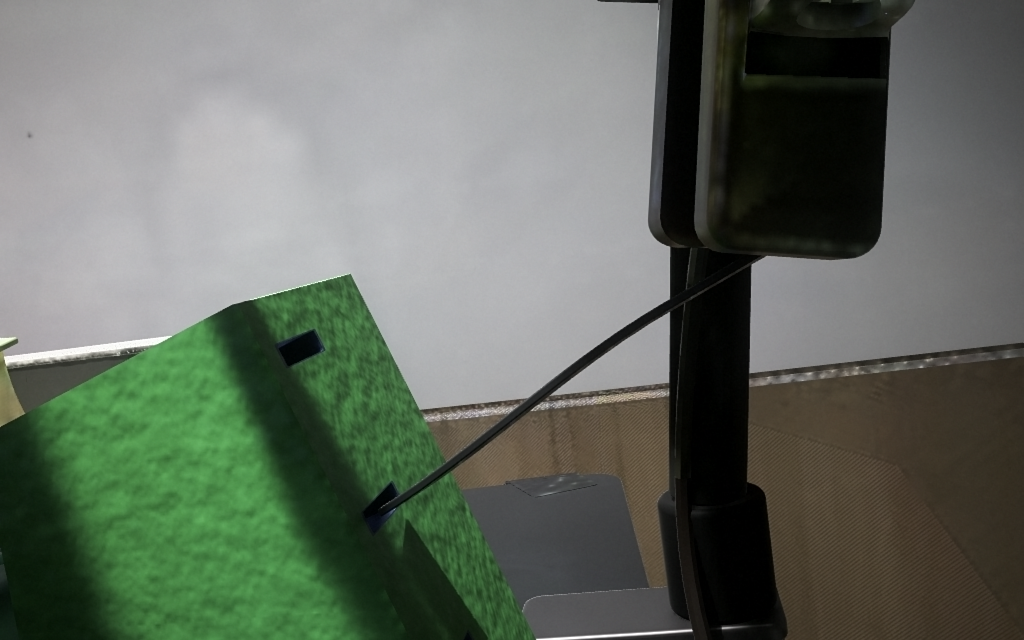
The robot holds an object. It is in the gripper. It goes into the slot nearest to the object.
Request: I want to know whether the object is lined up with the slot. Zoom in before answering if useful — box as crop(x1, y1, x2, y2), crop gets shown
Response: crop(320, 240, 720, 640)
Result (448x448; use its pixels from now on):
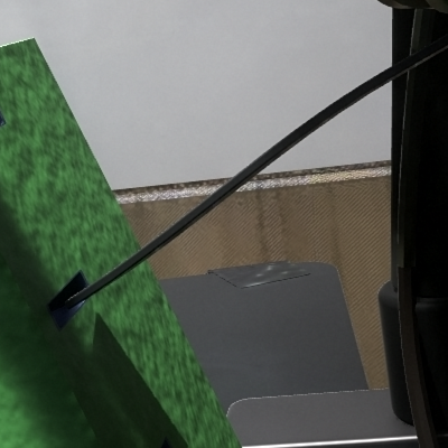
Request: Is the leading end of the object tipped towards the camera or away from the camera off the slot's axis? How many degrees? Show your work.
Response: If it were straight, the object would be seen about 67° from end-on
It's seen about 69° from end-on
Its back end leans 69 - 67 = 2° away from the camera, so its leading end points towards the camera
Answer: towards, 2°
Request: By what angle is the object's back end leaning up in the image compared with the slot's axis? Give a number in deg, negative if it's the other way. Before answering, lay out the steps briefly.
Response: Leading end at (78, 299)
50 mm back along its center line: (393, 86)
If it were straight, that would be at (425, 142)
The difference has a component of 64.4 px up in the image
At about 8.07 px/mm, that's 64.4 / 8.07 = 8.0 mm
Its back end leans asin(8.0 / 50) = 9° that way, so its leading end points down in the image
Answer: 9
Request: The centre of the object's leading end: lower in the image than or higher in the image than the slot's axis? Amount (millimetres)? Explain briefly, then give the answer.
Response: Leading end at (78, 299), slot at (70, 299)
Gap along the axis ≈ 0.9 mm
Pushed straight in, it lands at (72, 301)
Its miss has a component of 3.4 px down in the image
Scale that way ≈ 7.59 px/mm
Offset = 3.4 / 7.59 = 0.4 mm
Answer: lower, 0.4 mm
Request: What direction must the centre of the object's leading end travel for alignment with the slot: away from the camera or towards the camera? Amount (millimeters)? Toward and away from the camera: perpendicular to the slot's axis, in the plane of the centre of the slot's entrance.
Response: towards, 0.3 mm
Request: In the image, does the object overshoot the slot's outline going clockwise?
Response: Yes.
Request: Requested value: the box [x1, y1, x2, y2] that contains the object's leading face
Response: [61, 287, 93, 311]
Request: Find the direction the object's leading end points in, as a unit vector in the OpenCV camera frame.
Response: [-0.81, 0.56, 0.14]
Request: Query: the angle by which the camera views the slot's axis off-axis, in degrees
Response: 66°
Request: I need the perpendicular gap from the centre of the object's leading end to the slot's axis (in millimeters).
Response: 0.5 mm
